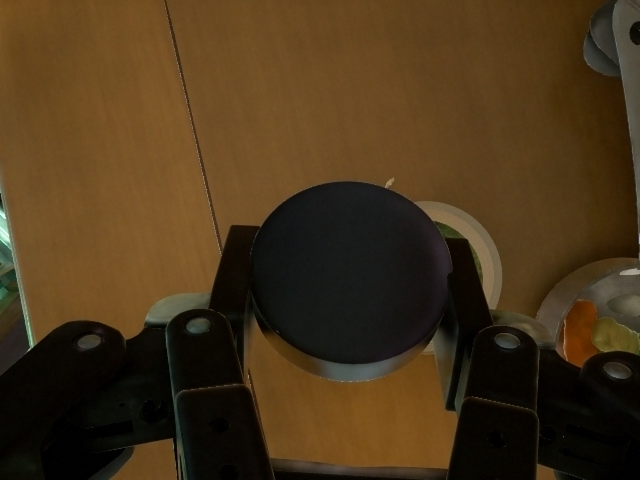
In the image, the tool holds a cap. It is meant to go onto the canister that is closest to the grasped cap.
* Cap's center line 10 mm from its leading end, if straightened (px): (344, 287)
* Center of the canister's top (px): (425, 275)
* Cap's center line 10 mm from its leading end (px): (350, 269)

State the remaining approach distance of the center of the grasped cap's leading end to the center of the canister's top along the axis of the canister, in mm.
Unclear from nearly end-on: about 10 to 30 mm. A look from the side would settle it.

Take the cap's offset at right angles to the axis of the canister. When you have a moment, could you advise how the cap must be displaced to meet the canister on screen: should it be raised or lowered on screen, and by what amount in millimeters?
Raised, 4 mm

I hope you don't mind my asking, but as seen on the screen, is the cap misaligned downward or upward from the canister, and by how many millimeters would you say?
Downward, 4 mm
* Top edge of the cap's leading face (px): (344, 206)
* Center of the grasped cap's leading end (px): (347, 288)
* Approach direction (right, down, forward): [0.10, 0.09, 0.99]

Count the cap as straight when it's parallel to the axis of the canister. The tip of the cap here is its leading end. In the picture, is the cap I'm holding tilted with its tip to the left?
Yes

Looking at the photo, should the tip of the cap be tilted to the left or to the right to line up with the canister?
To the right.
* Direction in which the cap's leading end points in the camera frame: [-0.03, 0.48, 0.87]

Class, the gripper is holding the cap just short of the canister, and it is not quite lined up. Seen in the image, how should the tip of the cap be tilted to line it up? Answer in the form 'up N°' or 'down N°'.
up 24°

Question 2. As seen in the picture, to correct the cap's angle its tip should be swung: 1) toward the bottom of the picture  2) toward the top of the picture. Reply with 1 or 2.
2
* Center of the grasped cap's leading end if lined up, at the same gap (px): (429, 271)
